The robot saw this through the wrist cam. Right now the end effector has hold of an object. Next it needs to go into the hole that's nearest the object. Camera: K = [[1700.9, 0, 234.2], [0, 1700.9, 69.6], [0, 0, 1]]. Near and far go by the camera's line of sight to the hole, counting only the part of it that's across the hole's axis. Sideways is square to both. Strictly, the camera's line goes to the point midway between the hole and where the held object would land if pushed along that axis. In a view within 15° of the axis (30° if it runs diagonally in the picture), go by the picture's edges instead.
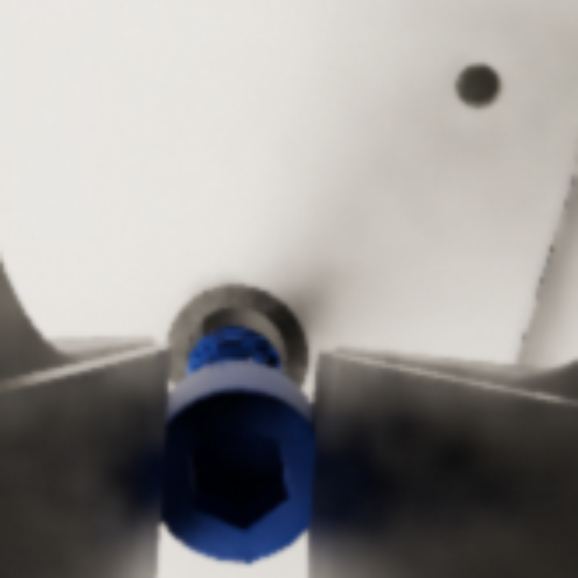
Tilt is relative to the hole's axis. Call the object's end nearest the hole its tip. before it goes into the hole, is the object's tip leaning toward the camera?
no
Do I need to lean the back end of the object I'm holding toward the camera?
No.
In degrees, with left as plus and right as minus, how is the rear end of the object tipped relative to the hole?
-7°
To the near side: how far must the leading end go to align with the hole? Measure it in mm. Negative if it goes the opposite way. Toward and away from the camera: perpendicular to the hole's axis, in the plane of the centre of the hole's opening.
+0.3
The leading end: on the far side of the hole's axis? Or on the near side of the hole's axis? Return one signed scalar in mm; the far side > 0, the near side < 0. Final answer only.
+0.3
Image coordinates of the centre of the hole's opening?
(236, 355)
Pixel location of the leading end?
(234, 370)
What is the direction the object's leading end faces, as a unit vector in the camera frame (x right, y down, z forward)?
[-0.01, -0.09, 1.00]
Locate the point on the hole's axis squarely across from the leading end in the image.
(231, 365)
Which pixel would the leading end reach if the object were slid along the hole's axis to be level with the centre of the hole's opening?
(238, 361)
